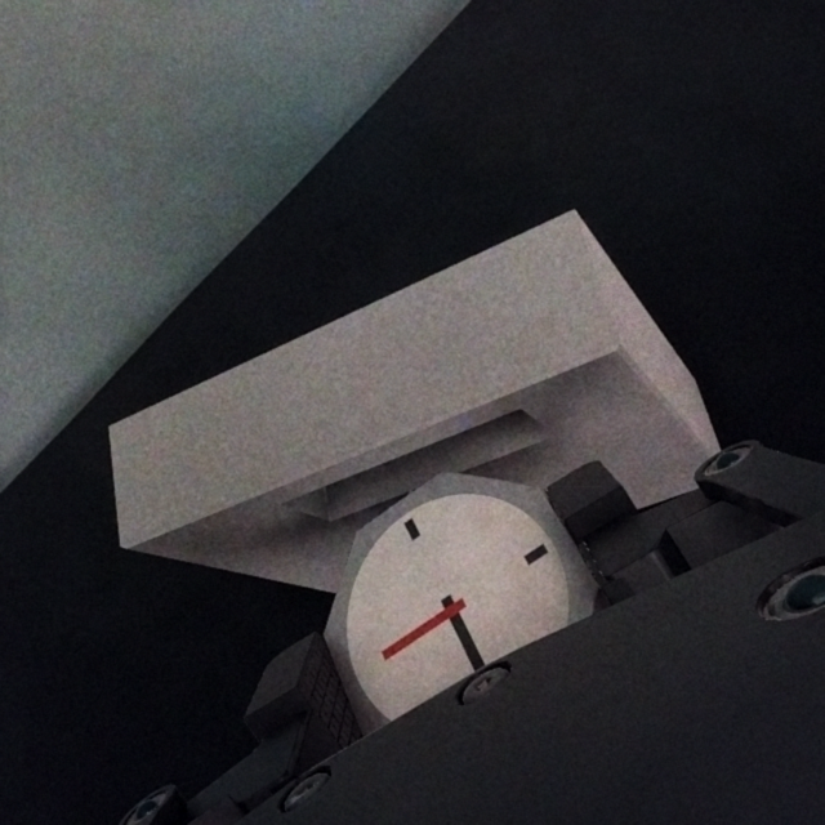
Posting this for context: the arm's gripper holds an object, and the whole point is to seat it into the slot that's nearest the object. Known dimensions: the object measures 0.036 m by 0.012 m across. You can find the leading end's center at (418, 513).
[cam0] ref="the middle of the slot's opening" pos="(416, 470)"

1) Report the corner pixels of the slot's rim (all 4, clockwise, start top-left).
(278, 504), (520, 408), (556, 435), (330, 521)
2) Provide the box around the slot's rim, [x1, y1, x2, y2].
[278, 408, 556, 521]
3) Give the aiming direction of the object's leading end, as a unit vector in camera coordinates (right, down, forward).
[-0.39, -0.72, 0.57]
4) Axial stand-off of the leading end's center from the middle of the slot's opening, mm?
5 mm
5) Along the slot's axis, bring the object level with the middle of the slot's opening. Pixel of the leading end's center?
(410, 480)
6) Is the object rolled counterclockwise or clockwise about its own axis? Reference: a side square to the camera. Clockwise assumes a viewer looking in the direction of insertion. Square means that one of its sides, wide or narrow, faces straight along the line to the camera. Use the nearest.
Counterclockwise
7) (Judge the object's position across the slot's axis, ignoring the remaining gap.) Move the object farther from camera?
No
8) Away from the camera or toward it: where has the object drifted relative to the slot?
Away from it
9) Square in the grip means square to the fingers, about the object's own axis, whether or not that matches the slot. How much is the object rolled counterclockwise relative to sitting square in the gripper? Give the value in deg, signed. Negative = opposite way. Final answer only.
6.0
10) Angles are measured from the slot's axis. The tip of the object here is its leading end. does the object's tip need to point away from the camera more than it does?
no
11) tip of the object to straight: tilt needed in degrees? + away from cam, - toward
-12.7°
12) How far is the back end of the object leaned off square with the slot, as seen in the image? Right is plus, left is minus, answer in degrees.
12.0°
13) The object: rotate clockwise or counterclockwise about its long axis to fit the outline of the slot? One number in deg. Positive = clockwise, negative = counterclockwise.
-1.9
